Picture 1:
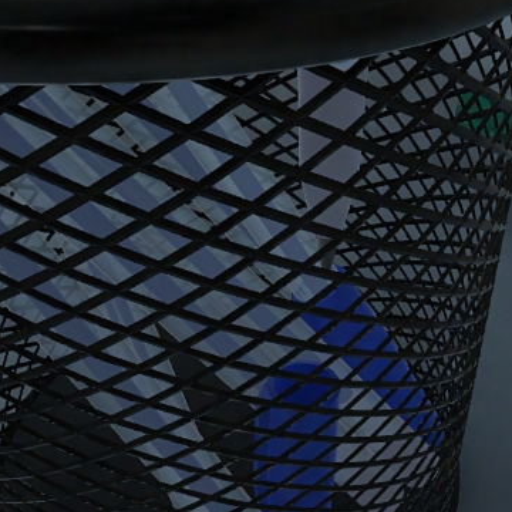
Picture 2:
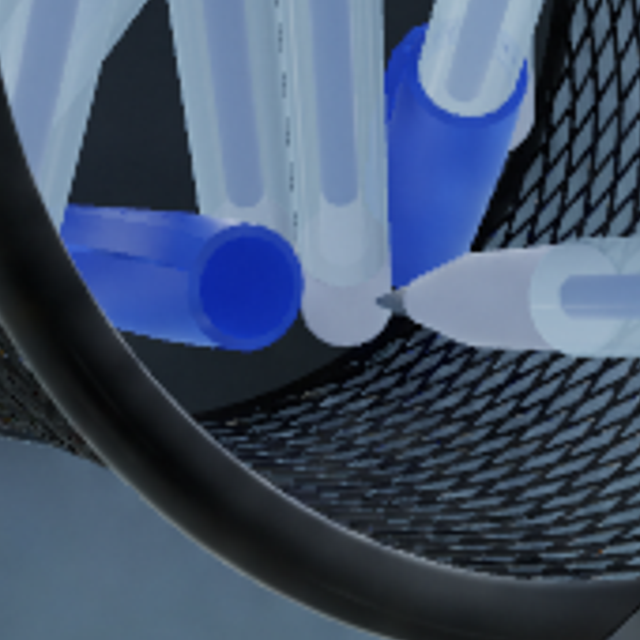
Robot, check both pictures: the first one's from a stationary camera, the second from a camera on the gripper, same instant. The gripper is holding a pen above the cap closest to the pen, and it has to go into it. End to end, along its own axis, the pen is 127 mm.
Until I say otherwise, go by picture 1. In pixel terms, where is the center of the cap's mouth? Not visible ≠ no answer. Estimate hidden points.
[303, 383]

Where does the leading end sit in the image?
[325, 278]

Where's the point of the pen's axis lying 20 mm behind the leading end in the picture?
[331, 109]

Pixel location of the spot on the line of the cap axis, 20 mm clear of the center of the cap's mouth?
[307, 253]

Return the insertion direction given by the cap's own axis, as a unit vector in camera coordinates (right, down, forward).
[-0.03, 0.77, 0.63]

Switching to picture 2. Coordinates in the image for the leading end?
[379, 301]

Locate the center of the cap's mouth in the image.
[247, 287]

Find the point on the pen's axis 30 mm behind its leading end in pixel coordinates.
[622, 296]

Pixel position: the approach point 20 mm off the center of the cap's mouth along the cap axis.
[370, 306]

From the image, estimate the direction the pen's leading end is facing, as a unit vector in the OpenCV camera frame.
[-0.61, 0.05, 0.79]

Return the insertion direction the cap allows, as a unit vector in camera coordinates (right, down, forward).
[-0.55, -0.03, 0.84]

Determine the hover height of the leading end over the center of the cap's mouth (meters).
0.0150 m

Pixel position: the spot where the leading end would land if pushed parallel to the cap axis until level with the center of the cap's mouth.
[287, 287]

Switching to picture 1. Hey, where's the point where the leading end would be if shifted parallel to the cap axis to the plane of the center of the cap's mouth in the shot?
[321, 371]

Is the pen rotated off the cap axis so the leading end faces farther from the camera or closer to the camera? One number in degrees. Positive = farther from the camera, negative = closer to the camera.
-6

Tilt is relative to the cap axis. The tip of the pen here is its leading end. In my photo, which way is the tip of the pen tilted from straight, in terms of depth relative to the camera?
Toward the camera

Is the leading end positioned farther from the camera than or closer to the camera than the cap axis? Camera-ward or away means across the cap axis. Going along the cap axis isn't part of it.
Farther

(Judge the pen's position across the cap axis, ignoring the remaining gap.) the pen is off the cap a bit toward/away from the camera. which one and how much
away, 2.3 mm
